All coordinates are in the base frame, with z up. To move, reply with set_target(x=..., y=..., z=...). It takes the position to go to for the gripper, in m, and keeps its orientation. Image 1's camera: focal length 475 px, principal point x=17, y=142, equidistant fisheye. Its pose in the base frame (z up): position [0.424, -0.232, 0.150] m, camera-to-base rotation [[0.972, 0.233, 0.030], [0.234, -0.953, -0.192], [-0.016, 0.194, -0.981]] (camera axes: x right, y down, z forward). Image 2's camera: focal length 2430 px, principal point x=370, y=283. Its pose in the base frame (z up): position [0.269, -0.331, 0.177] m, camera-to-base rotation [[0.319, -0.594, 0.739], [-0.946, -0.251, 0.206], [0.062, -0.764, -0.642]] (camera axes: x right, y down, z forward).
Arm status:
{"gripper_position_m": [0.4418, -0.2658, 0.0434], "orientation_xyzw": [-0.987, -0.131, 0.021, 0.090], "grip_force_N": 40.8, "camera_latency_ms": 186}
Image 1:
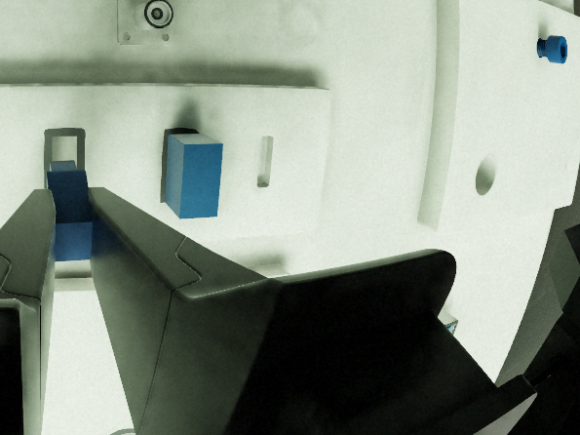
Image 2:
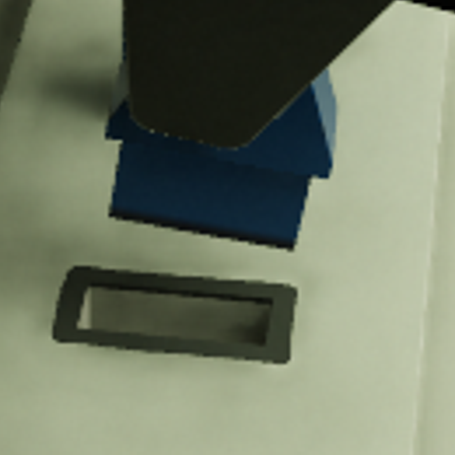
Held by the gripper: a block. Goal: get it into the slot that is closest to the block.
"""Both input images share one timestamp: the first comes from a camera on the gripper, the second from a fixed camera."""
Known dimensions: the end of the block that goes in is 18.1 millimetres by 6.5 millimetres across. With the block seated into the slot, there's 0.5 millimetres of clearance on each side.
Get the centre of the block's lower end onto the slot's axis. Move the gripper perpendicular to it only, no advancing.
set_target(x=0.4427, y=-0.2626, z=0.0434)
